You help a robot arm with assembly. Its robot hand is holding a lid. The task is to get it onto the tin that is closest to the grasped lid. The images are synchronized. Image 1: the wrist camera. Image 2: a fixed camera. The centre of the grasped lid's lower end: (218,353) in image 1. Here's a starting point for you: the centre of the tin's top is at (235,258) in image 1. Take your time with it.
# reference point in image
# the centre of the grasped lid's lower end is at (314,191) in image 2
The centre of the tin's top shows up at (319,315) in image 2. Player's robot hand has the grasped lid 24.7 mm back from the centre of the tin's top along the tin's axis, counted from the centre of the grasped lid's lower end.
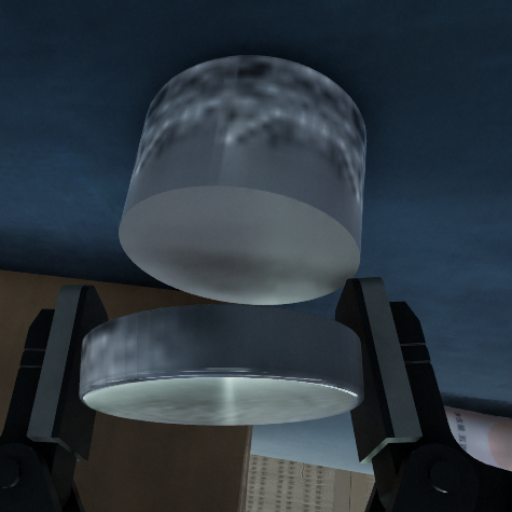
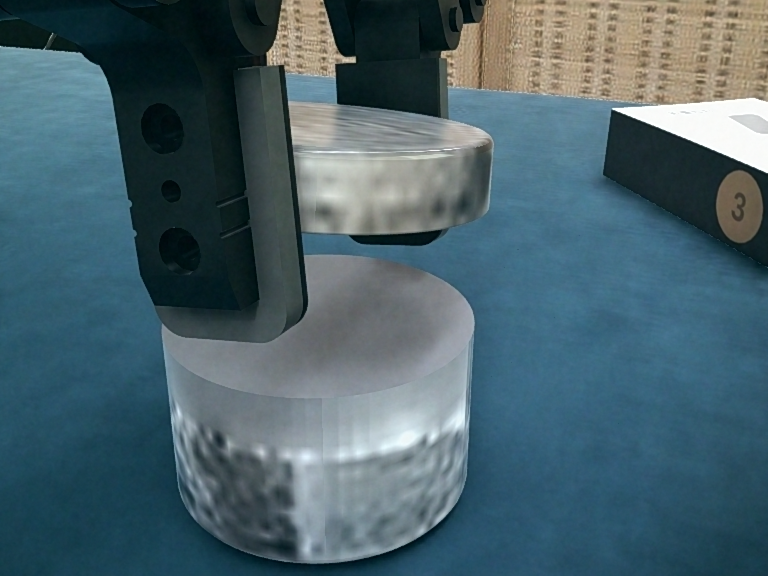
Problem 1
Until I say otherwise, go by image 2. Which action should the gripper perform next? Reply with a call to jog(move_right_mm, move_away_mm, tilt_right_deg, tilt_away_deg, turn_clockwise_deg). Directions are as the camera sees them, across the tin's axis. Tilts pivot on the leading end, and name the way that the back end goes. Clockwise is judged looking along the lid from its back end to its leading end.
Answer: jog(0.3, 0.3, -5, -7, 0)
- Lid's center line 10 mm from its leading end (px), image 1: (219,396)
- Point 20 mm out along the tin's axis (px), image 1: (223,334)
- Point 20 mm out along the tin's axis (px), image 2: (316,215)
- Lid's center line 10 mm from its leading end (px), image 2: (317,134)
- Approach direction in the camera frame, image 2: [-0.01, 0.90, 0.43]
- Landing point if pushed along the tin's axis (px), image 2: (318,316)
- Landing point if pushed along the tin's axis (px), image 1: (233,257)
